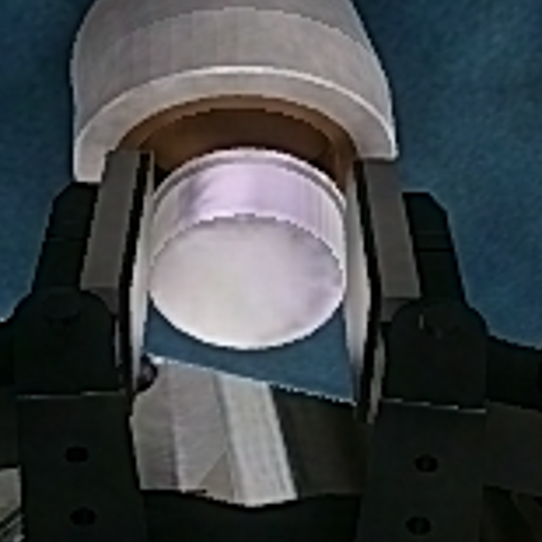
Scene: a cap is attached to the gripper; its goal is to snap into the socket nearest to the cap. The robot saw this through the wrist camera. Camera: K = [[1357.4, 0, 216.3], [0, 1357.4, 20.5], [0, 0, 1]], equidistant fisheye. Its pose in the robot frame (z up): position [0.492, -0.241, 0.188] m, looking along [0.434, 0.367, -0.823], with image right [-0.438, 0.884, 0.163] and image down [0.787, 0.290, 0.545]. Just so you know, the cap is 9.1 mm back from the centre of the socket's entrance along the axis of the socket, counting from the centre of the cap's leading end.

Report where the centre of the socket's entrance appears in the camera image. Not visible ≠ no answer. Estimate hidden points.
(235,170)
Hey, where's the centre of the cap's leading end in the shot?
(248,223)
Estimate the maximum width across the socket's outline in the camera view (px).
207 px
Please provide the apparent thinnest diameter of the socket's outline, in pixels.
116 px
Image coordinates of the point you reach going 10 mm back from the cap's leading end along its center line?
(247,269)
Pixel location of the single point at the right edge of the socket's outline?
(338,166)
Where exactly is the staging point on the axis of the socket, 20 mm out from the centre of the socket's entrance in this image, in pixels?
(238,278)
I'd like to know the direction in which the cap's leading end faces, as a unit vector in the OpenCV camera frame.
[0.04, -0.57, 0.82]
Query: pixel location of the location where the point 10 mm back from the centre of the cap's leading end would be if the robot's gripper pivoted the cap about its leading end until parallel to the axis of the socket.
(250,278)
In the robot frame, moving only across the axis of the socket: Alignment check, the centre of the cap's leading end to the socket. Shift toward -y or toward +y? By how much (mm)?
-y, 2.4 mm
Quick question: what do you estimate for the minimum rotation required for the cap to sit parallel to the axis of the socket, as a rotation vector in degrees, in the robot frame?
[-9, 11, 3]
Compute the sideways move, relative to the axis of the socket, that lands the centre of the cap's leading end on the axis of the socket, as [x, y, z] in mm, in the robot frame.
[-0.6, -2.4, 0.2]
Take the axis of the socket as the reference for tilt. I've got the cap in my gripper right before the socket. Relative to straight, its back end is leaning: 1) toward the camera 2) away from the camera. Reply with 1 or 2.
1
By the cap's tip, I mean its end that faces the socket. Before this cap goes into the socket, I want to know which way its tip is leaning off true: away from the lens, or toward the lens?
Away from the lens
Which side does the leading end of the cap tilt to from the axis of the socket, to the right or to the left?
Right
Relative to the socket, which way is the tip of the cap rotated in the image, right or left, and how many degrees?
Right, 3 degrees
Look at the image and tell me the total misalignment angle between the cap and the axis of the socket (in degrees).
15°
